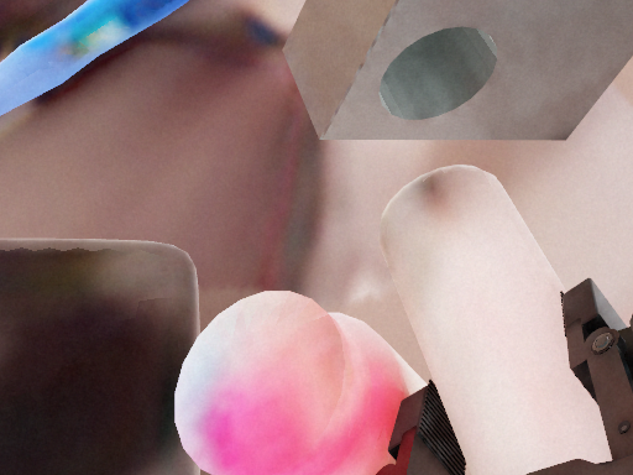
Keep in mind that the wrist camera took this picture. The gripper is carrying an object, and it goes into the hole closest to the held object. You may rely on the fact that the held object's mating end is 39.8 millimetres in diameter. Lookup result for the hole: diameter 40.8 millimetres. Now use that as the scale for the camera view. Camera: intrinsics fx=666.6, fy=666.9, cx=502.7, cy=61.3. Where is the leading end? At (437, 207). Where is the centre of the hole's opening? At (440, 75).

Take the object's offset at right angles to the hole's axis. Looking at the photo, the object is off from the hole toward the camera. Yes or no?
No

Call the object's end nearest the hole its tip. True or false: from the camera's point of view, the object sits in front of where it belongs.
False

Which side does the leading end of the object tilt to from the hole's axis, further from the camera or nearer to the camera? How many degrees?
Further, 7°

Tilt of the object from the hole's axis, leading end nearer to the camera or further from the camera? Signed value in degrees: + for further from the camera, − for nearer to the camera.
7

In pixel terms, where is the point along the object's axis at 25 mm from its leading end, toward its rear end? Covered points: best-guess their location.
(472, 275)

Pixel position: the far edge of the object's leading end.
(456, 235)

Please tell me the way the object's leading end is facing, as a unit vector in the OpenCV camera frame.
[-0.44, -0.60, 0.67]

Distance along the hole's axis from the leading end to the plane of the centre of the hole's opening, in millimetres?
34 mm

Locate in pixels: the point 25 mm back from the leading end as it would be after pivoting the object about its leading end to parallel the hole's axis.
(474, 279)

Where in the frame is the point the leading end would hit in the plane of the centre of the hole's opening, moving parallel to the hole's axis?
(396, 126)
